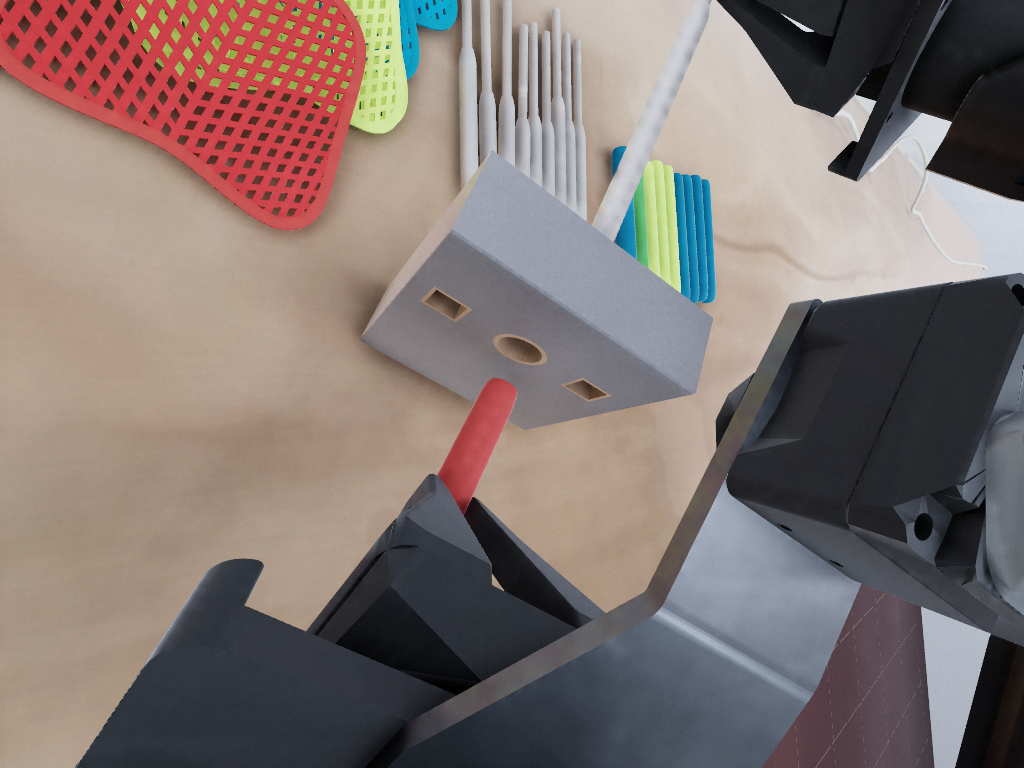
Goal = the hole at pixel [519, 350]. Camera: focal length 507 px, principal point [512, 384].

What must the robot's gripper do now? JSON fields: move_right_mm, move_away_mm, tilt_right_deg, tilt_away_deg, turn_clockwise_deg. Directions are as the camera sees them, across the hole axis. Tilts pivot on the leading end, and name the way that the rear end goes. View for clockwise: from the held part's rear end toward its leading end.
{"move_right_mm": 0.7, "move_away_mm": -11.3, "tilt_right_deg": 4, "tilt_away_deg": 3, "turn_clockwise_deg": 0}

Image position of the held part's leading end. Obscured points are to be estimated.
[503, 386]

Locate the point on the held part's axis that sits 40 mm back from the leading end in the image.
[454, 485]

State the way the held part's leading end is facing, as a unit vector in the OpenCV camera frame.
[0.39, -0.82, 0.42]

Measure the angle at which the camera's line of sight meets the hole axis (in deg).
64°

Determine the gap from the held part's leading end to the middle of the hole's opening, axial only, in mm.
10.4 mm

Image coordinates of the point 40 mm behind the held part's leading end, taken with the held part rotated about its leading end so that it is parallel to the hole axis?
[461, 490]

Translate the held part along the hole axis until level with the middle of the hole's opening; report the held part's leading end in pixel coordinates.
[513, 361]

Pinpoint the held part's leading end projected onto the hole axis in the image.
[509, 375]
